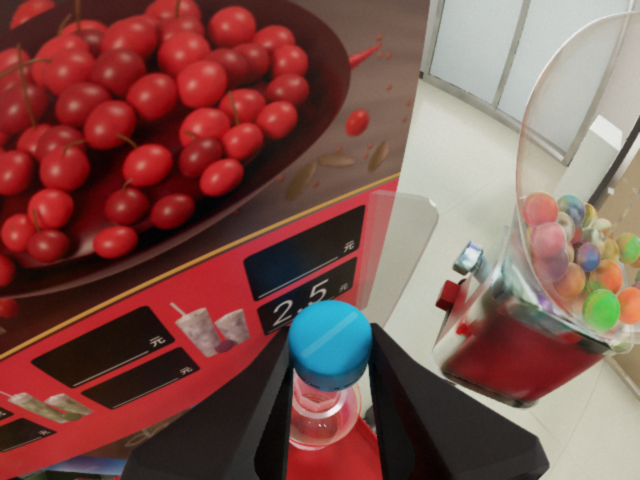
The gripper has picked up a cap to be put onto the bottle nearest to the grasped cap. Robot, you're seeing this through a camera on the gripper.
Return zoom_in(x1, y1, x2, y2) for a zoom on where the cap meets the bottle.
zoom_in(240, 300, 380, 440)
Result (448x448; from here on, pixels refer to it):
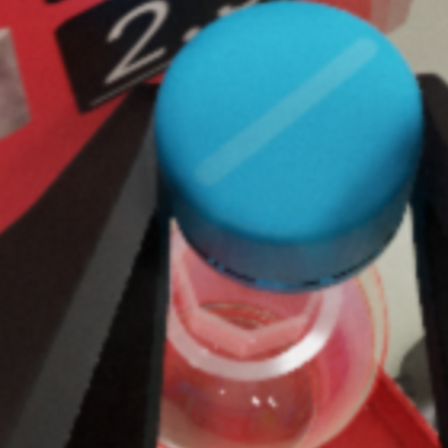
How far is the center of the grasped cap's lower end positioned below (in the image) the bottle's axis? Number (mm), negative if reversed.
-3
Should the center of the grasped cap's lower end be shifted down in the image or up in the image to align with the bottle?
Down
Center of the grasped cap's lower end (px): [288, 179]
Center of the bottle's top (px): [253, 263]
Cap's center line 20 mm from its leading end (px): [289, 111]
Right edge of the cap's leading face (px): [409, 174]
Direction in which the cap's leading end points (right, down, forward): [0.03, 0.68, 0.74]
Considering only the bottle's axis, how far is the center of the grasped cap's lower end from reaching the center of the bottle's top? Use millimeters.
Hard to tell when looking along the axis: about 29 to 46 mm. A look from the side would help.
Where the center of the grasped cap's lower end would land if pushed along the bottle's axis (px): [271, 245]
